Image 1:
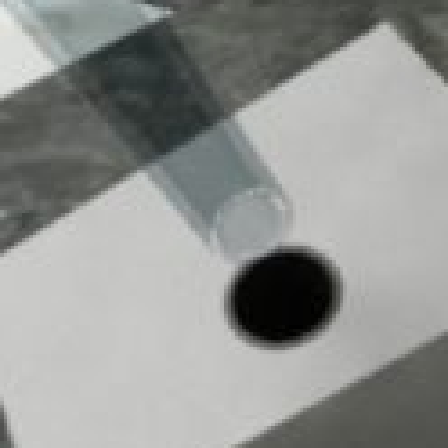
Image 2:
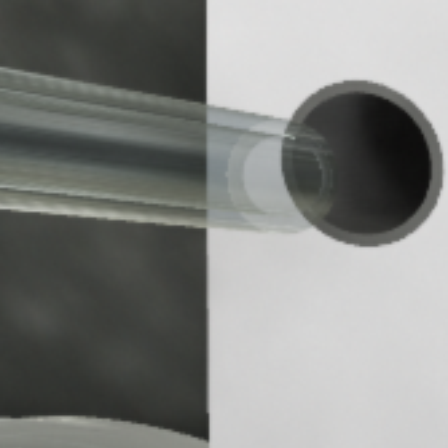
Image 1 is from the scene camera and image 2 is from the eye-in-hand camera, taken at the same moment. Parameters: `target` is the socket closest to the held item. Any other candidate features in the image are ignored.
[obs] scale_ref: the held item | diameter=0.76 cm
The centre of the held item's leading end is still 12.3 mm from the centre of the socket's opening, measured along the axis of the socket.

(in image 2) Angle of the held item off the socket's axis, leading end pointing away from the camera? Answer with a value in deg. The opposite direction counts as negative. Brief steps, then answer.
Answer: If it were straight, the held item would be seen about 25° from end-on
It's seen about 22° from end-on
Its tail end leans 25 - 22 = 3° closer to the camera, so its leading end points farther from the camera
Answer: +3
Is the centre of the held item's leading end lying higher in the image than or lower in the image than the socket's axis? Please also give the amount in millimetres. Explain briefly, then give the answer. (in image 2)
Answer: Leading end at (283,176), socket at (360,163)
Gap along the axis ≈ 12.3 mm
Pushed straight in, it lands at (360,167)
Its miss has a component of 4.7 px down in the image
Scale that way ≈ 14.62 px/mm
Offset = 4.7 / 14.62 = 0.3 mm
Answer: Lower, 0.3 mm
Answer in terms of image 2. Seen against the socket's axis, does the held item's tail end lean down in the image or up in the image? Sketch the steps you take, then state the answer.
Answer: Leading end at (283,176)
30 mm back along its center line: (69,147)
If it were straight, that would be at (51,202)
The difference has a component of 52.9 px up in the image
At about 17.93 px/mm, that's 52.9 / 17.93 = 3.0 mm
Its tail end leans asin(3.0 / 30) = 6° that way, so its leading end points down in the image
Answer: Up
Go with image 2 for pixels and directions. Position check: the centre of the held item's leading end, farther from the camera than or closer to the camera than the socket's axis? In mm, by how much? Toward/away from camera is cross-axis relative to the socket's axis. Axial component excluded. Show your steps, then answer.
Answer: Image 2: leading end at (283,176), socket at (360,163)
Image 1: leading end at (250,226), socket at (281,295)
Let g be the gap along the axis, d the offset away from image 2's camera, and s the offset downward in image 2
s ≈ 0.3 mm
In image 2 it looks 4.9 mm out along the axis: 0.39 g + 0.92 d = 4.9
In image 1 it looks 6.4 mm out along the axis: 0.52 g - 0.83 d + 0.21 s = 6.4
Solving: g = 12.3 mm, d = 0.1 mm
Answer: Farther, 0.1 mm
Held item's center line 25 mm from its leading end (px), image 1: (102,28)
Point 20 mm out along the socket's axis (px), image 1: (220,175)
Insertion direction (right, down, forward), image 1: [0.40, 0.47, 0.79]
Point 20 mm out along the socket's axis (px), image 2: (230,177)
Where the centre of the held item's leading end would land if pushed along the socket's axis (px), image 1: (284,294)
